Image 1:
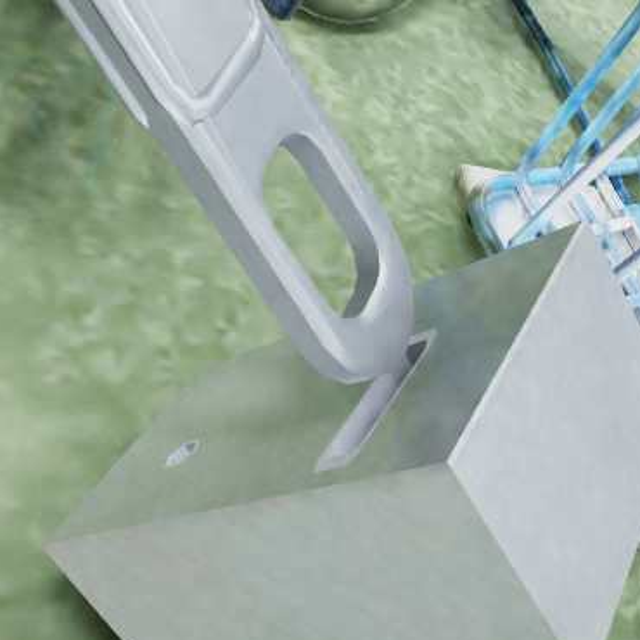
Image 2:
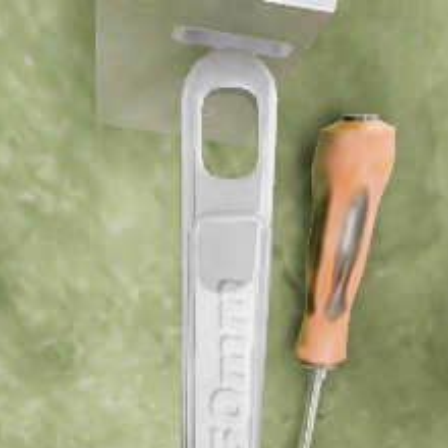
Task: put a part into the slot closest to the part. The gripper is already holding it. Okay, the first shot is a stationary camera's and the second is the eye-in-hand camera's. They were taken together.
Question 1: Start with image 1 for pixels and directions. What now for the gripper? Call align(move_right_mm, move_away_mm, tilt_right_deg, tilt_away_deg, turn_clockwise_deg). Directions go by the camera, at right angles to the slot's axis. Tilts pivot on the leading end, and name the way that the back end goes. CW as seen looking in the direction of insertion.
align(-4.3, 1.9, 1, 8, 0)
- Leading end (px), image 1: (393, 357)
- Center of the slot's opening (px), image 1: (378, 396)
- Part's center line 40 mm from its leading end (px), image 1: (219, 79)
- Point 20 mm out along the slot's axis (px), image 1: (298, 271)
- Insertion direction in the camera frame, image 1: [0.58, 0.75, 0.34]
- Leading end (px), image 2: (229, 50)
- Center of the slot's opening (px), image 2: (232, 42)
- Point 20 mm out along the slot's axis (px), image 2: (219, 128)
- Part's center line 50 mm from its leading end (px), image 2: (223, 259)
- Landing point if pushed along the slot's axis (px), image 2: (231, 31)
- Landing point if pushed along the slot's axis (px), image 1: (409, 383)
